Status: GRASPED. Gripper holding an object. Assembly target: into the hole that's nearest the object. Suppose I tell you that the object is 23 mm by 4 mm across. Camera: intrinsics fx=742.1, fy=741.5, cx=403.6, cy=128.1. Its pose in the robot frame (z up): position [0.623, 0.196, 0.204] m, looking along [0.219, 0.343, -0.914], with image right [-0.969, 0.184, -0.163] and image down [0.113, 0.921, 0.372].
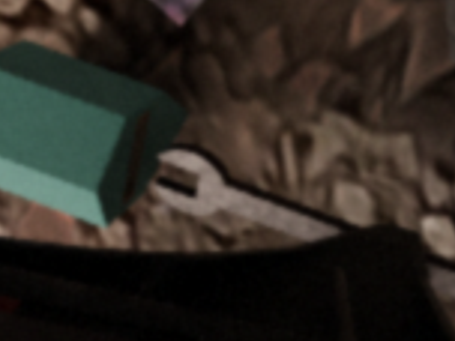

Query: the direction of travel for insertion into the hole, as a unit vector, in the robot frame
[0.87, -0.48, 0.00]
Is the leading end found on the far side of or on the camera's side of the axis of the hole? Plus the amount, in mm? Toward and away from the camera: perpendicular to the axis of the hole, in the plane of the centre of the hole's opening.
Can't tell exactly from this view: probably between 1.0 mm to the camera's side and 10.0 mm to the far side. A closer look or another angle would help.
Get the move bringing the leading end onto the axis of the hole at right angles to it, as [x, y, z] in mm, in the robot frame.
[-0.3, -0.6, 1.5]
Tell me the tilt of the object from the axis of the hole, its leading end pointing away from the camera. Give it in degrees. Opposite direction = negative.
-0.3
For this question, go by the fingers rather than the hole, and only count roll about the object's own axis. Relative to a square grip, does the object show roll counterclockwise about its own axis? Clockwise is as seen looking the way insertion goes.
yes
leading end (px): (158, 166)
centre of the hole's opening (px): (135, 159)
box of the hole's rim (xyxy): [123, 117, 148, 200]
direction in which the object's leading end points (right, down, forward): [-0.94, -0.35, 0.02]
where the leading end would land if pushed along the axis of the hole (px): (137, 159)
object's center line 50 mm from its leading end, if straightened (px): (319, 227)
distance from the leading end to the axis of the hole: 1.6 mm
